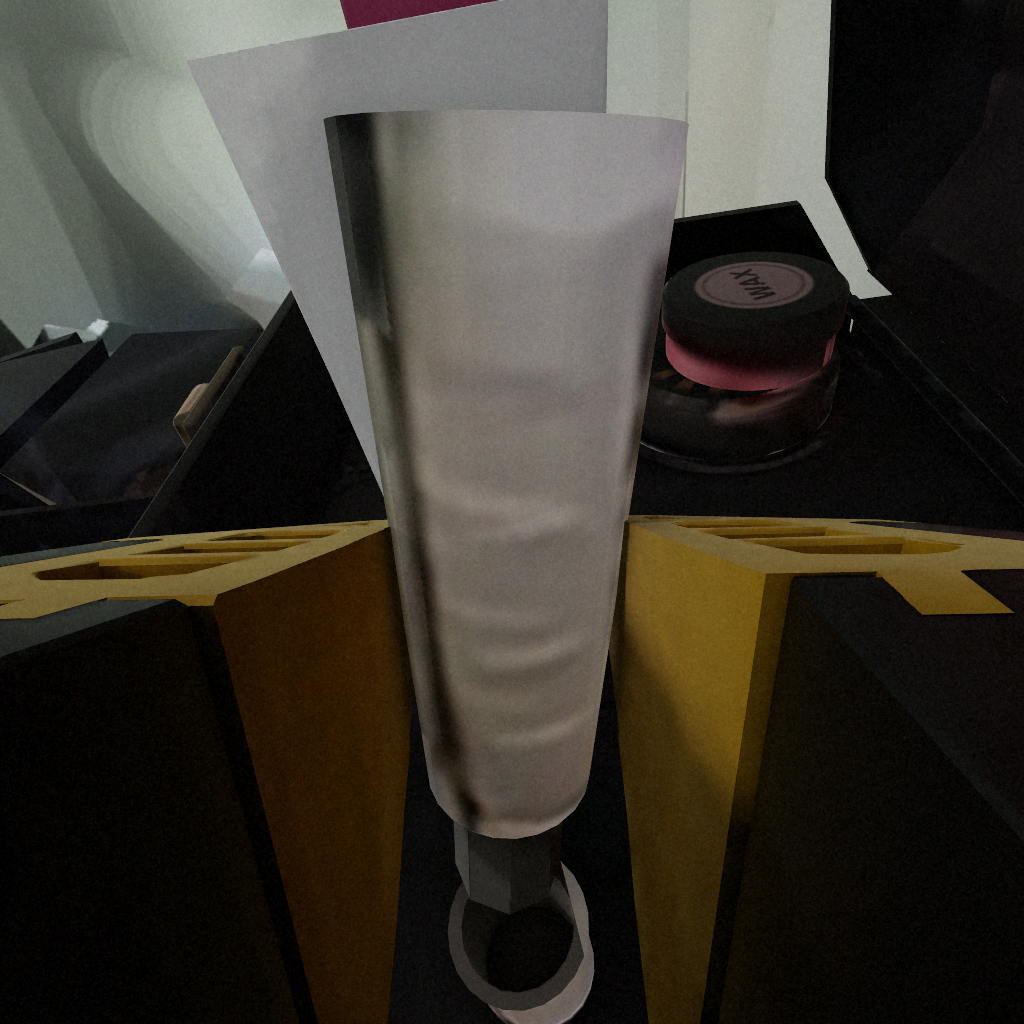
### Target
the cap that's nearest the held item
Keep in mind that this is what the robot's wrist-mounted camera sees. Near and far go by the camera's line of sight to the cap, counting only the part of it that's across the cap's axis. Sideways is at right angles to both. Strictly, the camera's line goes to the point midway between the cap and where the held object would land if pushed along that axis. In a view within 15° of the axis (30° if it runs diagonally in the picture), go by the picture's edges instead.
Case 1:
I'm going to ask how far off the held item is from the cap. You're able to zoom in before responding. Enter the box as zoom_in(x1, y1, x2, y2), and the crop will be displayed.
zoom_in(190, 444, 770, 1024)
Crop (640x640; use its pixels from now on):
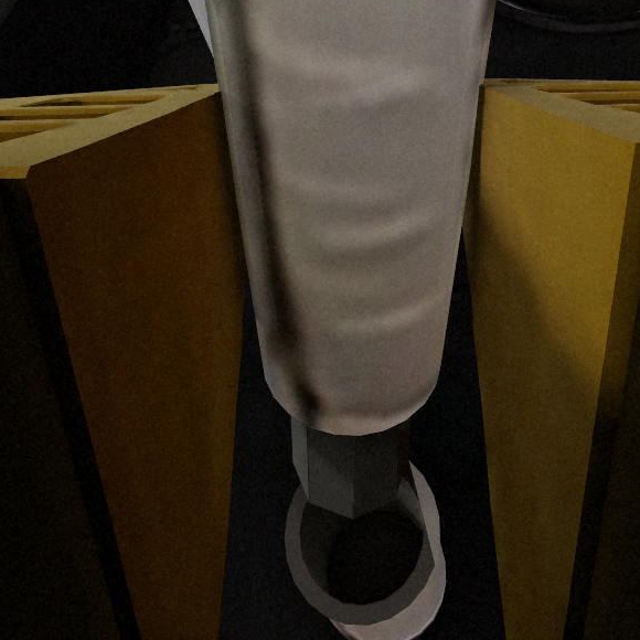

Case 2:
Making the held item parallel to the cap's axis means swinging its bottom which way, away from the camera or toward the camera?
Away

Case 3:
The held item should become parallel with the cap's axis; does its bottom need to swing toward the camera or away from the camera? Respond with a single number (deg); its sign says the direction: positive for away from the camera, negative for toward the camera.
+9.1

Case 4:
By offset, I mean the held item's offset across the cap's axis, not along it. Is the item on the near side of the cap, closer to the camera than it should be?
No

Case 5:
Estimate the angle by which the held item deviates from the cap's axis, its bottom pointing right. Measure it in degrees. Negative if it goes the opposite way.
-13.4
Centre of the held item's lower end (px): (350, 460)
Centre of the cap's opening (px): (361, 528)
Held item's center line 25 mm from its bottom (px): (351, 344)
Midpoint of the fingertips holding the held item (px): (354, 116)
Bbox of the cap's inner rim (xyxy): [300, 462, 424, 603]
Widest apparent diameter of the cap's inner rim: 144 px
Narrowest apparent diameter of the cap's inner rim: 123 px
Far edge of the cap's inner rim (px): (336, 467)
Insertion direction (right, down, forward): [0.15, 0.74, 0.65]
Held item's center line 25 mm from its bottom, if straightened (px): (321, 386)
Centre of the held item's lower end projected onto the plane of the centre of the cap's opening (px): (357, 476)
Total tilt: 16.1°
